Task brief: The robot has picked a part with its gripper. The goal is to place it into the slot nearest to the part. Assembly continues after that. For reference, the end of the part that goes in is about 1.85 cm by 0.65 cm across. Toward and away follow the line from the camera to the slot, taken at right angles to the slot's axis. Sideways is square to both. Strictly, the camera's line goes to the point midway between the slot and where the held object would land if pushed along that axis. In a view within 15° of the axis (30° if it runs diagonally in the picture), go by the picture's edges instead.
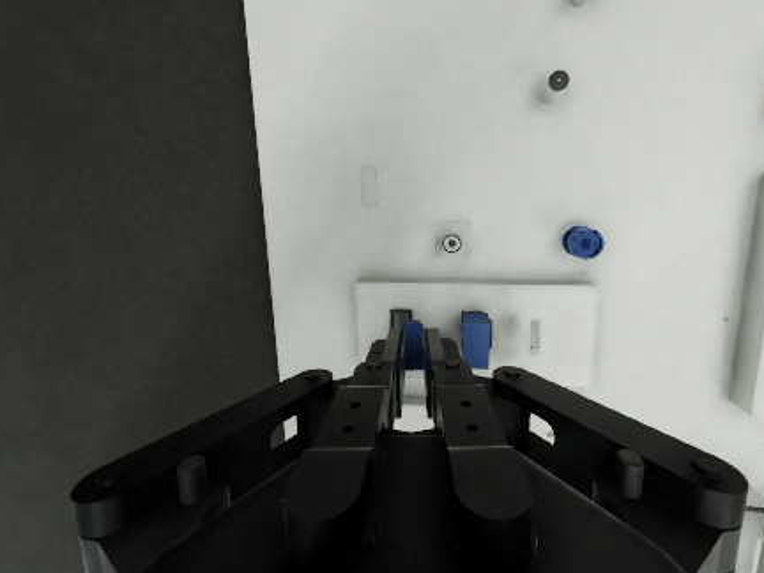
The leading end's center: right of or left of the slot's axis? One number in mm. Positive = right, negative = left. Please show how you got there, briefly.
Leading end at (414, 337), slot at (401, 331)
Gap along the axis ≈ 1.3 mm
Pushed straight in, it lands at (414, 337)
Its miss has a component of 14.1 px right
Scale that way ≈ 1.98 px/mm
Offset = 14.1 / 1.98 = 7.1 mm
Final answer: 7.1

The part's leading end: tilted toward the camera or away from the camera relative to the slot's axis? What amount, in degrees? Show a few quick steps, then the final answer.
If it were straight, the part would be seen about 24° from end-on
It's seen about 20° from end-on
Its back end leans 24 - 20 = 4° toward the camera, so its leading end points away from the camera
Final answer: away, 4°

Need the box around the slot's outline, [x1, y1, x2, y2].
[393, 312, 409, 350]

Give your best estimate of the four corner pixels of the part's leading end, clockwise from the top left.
(407, 320), (420, 320), (420, 355), (408, 355)

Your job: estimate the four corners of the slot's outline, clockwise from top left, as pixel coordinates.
(393, 312), (408, 313), (409, 350), (394, 349)

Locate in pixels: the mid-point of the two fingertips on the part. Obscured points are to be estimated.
(414, 355)

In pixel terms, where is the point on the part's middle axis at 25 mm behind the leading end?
(412, 358)

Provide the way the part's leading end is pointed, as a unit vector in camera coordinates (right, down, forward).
[0.01, -0.15, 0.99]

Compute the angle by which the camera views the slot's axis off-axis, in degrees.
24°

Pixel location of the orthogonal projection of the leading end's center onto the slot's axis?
(401, 332)

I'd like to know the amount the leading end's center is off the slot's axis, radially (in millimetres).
7.1 mm
